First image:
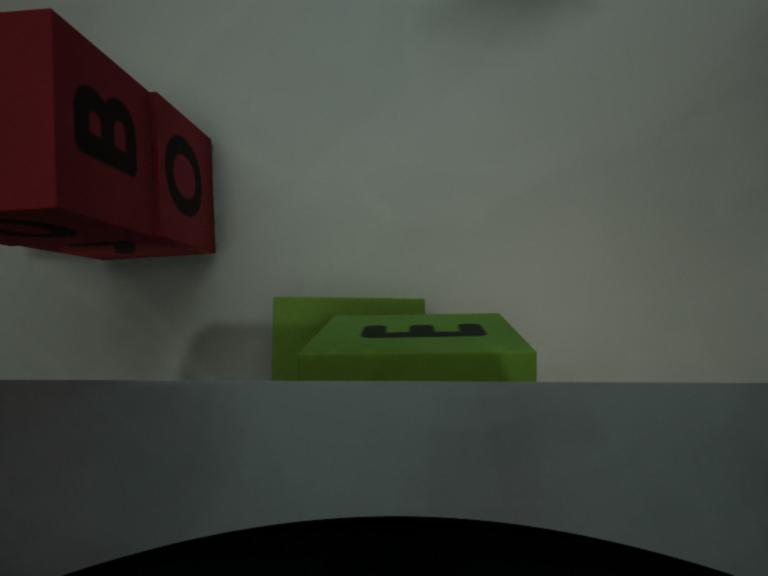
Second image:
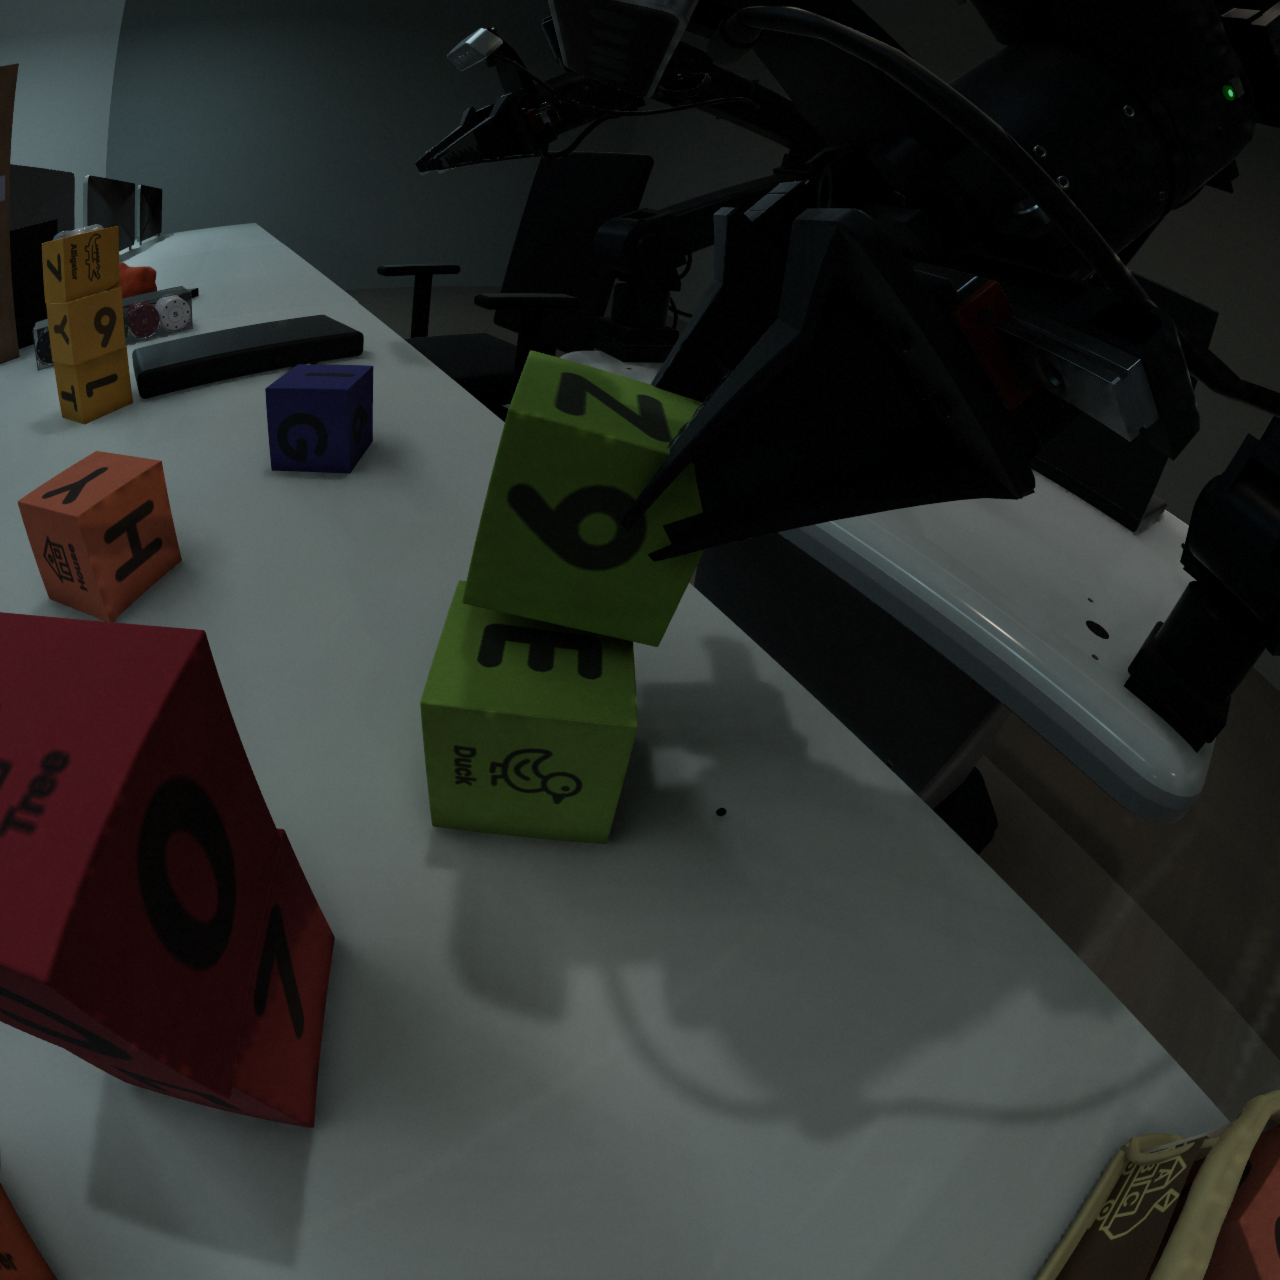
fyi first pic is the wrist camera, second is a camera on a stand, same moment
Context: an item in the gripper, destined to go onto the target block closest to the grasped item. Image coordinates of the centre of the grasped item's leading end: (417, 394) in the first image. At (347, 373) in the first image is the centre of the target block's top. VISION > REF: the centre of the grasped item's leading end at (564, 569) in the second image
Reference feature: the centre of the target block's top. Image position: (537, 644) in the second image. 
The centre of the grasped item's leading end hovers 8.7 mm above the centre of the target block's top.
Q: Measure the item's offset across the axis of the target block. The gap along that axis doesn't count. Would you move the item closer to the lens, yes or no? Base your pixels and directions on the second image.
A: Yes
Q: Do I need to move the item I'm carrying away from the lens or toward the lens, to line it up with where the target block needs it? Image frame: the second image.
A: I need to move it toward the lens.
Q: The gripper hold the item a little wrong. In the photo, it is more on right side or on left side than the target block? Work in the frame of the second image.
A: Right side
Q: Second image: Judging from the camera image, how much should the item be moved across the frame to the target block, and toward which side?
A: 4.7 mm toward the left
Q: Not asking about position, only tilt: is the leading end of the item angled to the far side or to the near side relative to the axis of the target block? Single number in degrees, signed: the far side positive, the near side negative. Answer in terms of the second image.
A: 1
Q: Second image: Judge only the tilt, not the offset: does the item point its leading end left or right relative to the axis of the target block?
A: left
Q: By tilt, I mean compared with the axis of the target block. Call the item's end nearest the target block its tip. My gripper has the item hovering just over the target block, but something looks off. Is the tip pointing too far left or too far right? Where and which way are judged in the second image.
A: Too far left.
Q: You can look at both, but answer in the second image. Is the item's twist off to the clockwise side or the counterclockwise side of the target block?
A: counterclockwise
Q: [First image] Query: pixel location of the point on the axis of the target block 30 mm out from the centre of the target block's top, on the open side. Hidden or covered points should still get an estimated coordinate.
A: (334, 386)
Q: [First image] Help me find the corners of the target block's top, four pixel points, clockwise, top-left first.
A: (273, 294), (426, 298), (423, 454), (268, 449)
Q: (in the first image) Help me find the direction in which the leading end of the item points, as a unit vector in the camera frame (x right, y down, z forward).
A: [0.06, -0.11, 0.99]
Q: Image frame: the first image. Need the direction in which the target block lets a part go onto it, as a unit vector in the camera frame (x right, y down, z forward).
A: [0.05, 0.05, 1.00]
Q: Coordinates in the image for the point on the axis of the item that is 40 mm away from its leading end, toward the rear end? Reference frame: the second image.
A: (610, 437)
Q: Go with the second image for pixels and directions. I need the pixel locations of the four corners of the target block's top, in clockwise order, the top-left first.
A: (458, 578), (632, 600), (638, 727), (417, 701)
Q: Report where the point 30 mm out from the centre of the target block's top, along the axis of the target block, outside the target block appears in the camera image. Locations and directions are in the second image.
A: (548, 540)
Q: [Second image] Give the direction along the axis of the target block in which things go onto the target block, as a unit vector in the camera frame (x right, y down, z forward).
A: [-0.18, 0.77, 0.61]
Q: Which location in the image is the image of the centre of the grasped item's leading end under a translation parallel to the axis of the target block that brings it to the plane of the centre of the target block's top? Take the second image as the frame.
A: (561, 595)
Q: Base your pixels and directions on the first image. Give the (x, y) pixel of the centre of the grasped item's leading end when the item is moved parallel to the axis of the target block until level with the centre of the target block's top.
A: (417, 390)
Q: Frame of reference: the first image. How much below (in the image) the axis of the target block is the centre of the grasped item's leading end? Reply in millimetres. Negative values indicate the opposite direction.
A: 5.1
